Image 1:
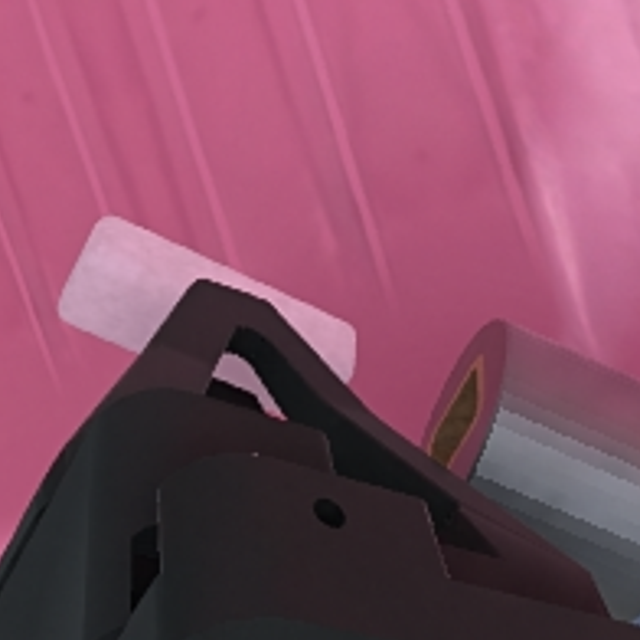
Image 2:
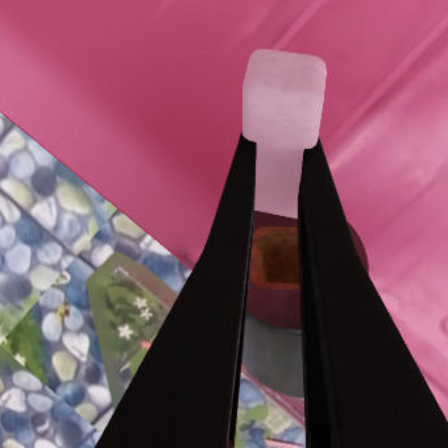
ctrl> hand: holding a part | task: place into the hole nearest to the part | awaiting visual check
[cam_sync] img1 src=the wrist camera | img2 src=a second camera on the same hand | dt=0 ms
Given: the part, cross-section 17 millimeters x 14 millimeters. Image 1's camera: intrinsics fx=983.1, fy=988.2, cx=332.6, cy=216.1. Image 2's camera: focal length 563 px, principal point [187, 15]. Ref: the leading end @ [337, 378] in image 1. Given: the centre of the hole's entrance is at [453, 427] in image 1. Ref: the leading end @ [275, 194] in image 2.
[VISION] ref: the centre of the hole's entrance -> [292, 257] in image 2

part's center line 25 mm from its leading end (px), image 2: [280, 139]
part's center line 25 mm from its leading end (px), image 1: [211, 322]
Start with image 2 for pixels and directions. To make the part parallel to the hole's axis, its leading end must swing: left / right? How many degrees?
5° right
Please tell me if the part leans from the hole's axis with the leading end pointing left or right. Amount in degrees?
5° left
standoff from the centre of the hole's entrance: 21 mm
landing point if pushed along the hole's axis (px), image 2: [280, 242]
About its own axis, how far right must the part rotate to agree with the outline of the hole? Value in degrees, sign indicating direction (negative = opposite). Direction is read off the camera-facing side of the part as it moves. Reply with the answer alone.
7
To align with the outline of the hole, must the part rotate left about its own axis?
no
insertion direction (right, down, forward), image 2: [0.15, 0.83, 0.54]
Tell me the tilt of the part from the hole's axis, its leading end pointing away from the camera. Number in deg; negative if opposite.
9
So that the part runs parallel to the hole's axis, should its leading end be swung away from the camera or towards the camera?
towards
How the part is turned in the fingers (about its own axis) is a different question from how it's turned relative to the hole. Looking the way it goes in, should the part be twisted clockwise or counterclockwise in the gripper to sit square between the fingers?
It should be twisted counterclockwise in the gripper.
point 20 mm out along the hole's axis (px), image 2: [288, 211]
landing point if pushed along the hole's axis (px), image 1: [446, 426]
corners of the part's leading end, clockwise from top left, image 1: [360, 325], [358, 375], [314, 433], [319, 382]
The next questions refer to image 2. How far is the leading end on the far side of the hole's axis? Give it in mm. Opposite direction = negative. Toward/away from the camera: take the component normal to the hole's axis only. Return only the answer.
5
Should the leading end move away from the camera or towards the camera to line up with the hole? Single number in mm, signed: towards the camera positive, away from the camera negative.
5
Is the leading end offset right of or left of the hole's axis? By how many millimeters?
3 mm left
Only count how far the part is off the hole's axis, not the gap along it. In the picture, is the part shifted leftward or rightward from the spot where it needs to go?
It's shifted leftward.
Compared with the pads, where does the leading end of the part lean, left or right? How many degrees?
0°
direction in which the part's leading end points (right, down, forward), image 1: [0.88, 0.43, 0.22]
